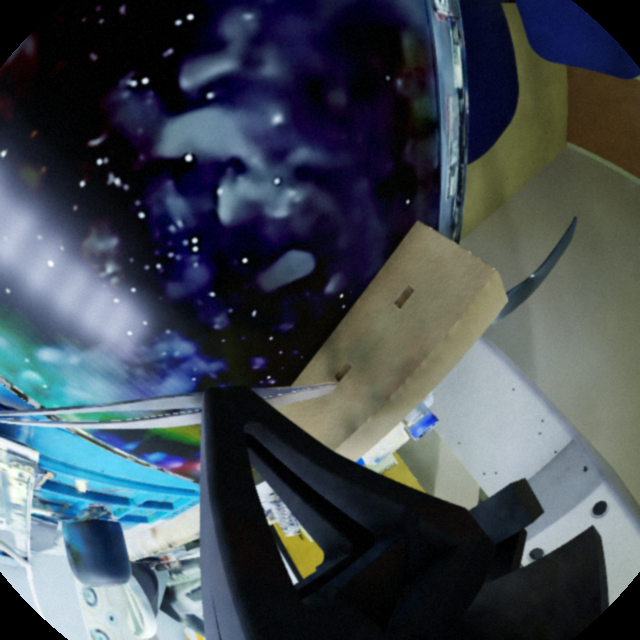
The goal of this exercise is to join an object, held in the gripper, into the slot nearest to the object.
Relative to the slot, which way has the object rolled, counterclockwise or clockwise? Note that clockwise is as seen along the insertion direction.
clockwise

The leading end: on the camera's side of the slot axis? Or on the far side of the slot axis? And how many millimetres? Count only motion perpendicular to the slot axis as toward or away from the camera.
far side, 3.1 mm

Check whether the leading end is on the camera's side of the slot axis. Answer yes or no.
no

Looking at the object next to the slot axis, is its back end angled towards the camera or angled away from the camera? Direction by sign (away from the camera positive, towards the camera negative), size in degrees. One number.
-1.3

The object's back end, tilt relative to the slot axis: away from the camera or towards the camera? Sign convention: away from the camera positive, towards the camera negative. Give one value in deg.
-1.3

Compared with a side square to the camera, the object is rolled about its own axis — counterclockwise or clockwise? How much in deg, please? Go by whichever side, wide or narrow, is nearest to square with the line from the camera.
counterclockwise, 25.3°

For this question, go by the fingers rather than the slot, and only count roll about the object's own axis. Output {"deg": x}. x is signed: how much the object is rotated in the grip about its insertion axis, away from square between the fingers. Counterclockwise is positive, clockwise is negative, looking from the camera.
{"deg": -6.2}

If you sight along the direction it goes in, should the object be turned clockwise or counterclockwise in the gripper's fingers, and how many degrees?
Counterclockwise, 6.2 degrees
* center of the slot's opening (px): [342, 372]
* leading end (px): [332, 387]
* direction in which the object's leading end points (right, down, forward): [0.67, 0.06, 0.74]
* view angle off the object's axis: 40.2°
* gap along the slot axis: 2.5 mm
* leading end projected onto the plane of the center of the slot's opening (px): [335, 388]
